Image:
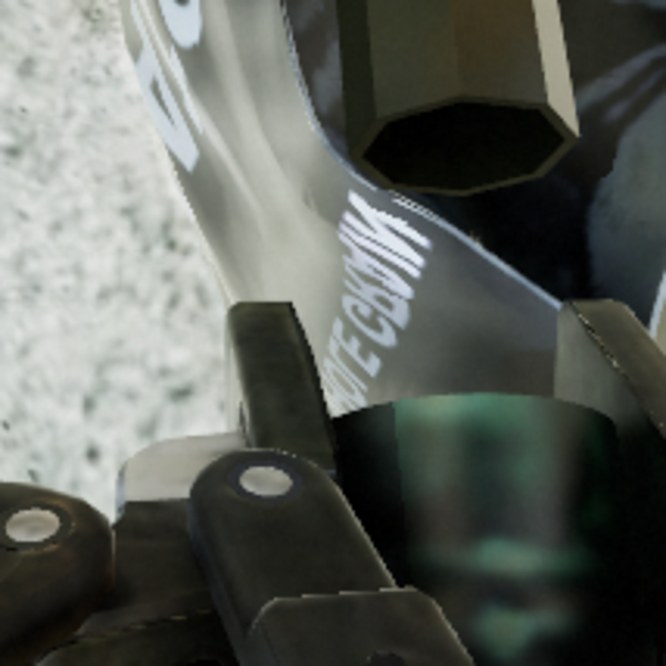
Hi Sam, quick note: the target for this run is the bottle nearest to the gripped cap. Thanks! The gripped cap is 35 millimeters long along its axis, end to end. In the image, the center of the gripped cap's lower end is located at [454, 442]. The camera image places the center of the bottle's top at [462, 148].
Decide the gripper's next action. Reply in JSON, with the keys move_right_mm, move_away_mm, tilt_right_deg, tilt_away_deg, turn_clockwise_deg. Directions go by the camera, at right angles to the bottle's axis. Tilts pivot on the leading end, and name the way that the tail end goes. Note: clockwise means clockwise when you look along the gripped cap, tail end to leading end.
{"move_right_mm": 4.1, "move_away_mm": 5.4, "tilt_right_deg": -1, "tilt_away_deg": 0, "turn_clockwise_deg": 0}

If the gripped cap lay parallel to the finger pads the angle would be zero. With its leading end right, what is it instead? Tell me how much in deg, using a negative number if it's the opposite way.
-0.1
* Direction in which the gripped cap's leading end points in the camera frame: [0.00, -0.86, 0.52]
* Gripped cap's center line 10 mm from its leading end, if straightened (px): [466, 547]
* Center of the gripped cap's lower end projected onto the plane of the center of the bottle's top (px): [421, 130]
